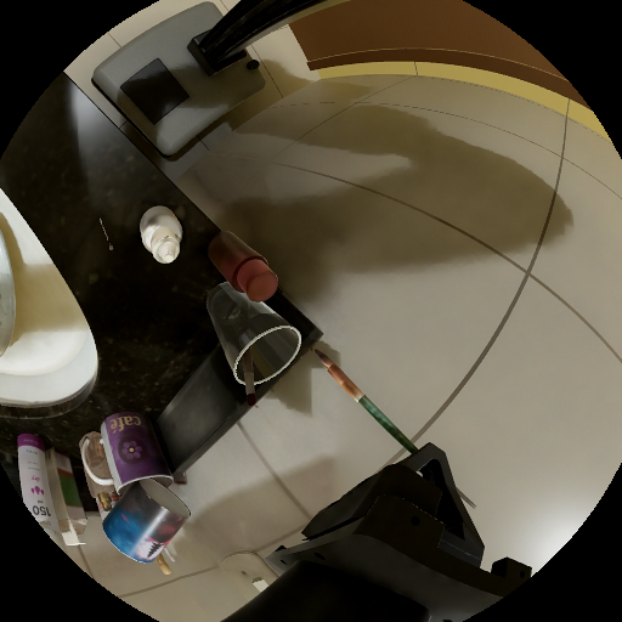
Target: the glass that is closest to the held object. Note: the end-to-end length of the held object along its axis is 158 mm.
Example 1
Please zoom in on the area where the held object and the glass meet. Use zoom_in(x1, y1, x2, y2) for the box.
zoom_in(180, 220, 410, 450)
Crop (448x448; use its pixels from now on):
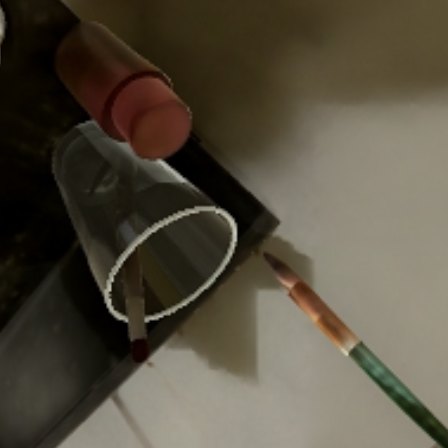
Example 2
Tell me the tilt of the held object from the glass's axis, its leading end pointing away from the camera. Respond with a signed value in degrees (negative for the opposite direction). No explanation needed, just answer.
5
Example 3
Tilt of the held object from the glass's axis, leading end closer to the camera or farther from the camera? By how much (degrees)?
farther, 5 degrees
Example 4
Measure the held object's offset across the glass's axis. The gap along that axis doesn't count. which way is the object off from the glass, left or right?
right
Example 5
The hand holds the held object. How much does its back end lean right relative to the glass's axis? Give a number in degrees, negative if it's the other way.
-1
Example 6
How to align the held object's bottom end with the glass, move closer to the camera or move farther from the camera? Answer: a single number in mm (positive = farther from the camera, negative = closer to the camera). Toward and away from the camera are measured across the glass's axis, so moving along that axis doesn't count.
14
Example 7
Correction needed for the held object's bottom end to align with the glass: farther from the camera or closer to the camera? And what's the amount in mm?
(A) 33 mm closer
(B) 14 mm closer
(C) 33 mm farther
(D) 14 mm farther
D
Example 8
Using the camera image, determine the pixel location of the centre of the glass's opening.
(175,269)
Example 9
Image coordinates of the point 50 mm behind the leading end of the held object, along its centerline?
(354,345)
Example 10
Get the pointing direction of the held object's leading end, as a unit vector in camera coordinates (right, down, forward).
[-0.58, -0.53, 0.62]
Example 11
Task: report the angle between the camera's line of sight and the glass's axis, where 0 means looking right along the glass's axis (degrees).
59 degrees
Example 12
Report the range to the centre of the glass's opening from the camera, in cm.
20.4 cm
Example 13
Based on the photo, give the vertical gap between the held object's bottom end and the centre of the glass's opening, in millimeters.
29 mm
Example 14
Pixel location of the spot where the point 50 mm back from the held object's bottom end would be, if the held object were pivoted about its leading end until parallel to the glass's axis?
(357,345)
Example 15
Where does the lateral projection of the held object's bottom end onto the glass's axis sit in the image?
(214,317)
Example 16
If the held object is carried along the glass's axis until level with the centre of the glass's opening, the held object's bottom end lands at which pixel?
(220,207)
